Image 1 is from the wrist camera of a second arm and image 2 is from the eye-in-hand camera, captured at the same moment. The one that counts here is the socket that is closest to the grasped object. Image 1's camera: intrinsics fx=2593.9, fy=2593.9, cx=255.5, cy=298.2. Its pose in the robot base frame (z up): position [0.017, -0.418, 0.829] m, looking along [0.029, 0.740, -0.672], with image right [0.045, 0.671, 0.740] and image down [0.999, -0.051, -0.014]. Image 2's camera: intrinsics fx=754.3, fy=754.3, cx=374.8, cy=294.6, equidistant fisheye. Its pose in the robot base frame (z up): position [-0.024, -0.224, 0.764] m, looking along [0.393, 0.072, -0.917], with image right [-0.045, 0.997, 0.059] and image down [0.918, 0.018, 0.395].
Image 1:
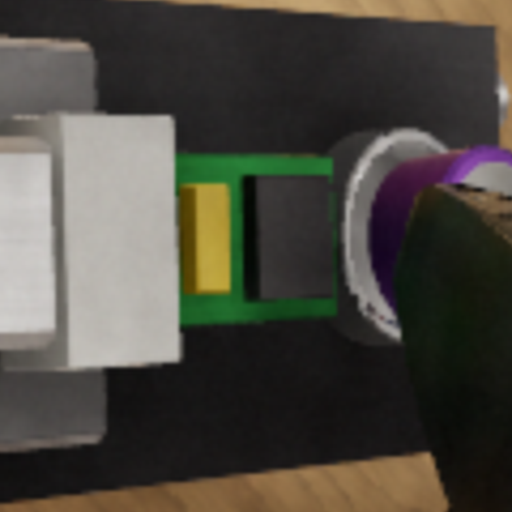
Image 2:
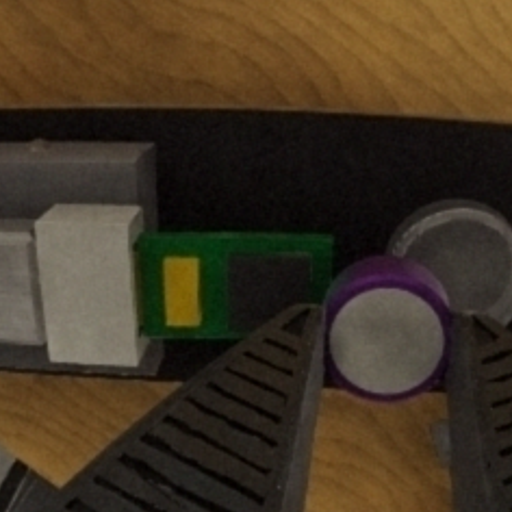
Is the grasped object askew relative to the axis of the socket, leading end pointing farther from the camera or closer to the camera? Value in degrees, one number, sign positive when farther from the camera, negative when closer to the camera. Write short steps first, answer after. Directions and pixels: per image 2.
If it were straight, the grasped object would be seen about 25° from end-on
It's seen about 20° from end-on
Its back end leans 25 - 20 = 5° closer to the camera, so its leading end points farther from the camera
=> 5
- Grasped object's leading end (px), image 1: [426, 247]
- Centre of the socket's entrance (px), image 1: [412, 236]
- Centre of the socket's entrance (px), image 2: [459, 280]
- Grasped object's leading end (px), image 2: [386, 315]
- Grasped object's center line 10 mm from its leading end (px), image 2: [386, 342]
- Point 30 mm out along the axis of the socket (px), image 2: [498, 374]
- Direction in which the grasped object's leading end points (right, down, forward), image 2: [0.01, -0.31, 0.95]
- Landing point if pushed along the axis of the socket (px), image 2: [380, 284]
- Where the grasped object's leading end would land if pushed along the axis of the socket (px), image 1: [338, 250]
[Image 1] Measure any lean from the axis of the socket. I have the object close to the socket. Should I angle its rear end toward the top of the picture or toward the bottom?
Bottom
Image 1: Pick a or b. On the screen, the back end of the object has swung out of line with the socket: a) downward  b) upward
b
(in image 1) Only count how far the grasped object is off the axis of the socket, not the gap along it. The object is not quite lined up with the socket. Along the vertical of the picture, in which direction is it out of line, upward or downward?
Downward
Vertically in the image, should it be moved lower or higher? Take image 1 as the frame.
Higher
